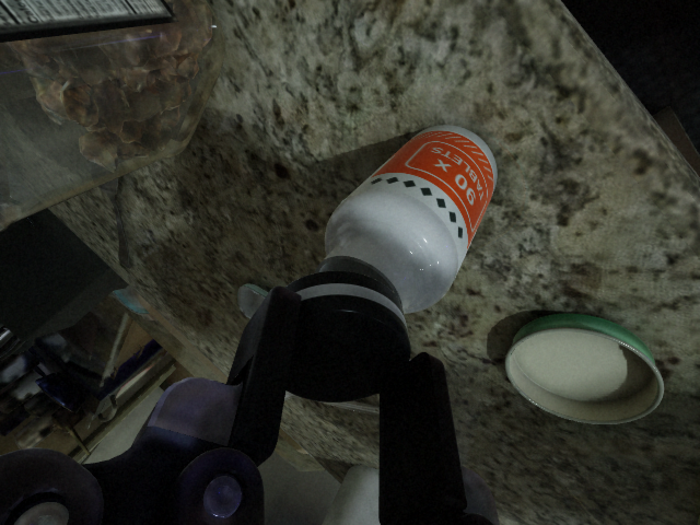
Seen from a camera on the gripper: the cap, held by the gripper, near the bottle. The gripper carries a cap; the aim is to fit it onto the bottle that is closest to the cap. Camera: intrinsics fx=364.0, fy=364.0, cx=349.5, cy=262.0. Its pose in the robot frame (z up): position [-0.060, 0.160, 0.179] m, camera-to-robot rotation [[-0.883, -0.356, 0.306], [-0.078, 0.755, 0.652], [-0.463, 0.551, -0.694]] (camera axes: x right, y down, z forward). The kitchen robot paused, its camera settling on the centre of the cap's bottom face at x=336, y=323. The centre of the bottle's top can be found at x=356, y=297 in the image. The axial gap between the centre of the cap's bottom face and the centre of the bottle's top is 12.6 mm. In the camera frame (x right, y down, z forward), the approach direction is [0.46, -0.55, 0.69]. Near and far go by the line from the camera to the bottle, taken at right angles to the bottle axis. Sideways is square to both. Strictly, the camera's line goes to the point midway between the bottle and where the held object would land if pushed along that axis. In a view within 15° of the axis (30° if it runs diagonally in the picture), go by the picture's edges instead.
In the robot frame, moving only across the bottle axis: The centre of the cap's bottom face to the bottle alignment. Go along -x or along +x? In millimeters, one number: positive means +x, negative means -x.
0

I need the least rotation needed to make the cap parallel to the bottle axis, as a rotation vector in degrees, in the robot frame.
[-4, 30, 0]

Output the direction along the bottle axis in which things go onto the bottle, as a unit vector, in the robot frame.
[0.00, 0.00, -1.00]

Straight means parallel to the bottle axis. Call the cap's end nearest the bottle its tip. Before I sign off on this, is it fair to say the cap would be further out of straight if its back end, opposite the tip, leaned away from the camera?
No

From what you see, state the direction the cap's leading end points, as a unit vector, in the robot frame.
[0.49, 0.07, -0.87]
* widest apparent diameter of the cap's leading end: 137 px
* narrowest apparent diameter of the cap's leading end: 96 px
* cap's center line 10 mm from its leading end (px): x=336, y=349
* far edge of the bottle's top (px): x=338, y=321
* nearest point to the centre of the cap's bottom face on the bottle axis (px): x=336, y=323
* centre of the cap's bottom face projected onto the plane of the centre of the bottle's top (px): x=355, y=296
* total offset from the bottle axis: 0 mm
